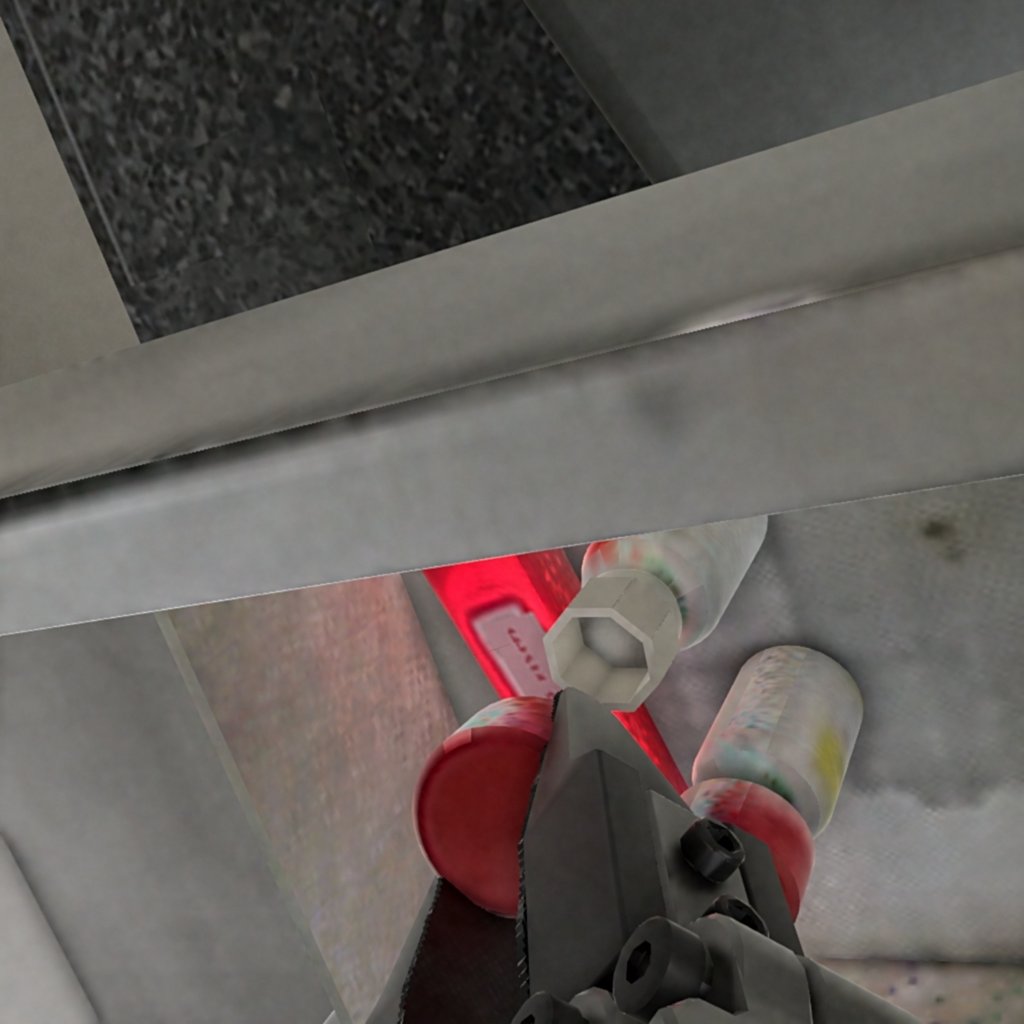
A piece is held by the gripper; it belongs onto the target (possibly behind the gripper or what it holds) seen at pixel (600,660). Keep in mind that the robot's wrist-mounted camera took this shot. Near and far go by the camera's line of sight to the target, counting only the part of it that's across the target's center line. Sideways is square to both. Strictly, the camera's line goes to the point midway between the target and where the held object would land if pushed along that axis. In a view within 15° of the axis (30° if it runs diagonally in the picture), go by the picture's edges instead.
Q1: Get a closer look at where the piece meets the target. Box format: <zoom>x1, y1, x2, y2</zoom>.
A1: <zoom>230, 520, 710, 1000</zoom>
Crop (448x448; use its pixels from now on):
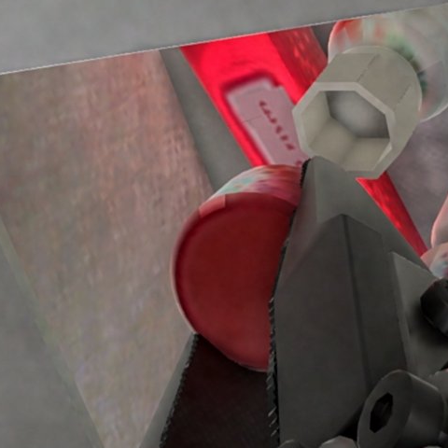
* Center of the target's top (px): (346,130)
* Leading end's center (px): (287,247)
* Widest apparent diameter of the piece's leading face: 177 px
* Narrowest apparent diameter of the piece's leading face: 155 px
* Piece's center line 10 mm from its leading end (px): (262,277)
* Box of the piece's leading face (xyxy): [206, 163, 372, 330]
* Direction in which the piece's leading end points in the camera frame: [0.32, -0.15, 0.93]
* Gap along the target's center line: 28.4 mm
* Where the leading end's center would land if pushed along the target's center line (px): (358,138)
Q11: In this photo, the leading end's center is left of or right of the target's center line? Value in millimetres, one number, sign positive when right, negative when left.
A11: +2.2
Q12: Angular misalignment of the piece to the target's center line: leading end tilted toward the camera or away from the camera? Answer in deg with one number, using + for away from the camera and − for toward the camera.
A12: +16
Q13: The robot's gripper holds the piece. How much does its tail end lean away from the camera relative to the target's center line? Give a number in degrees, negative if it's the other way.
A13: -16
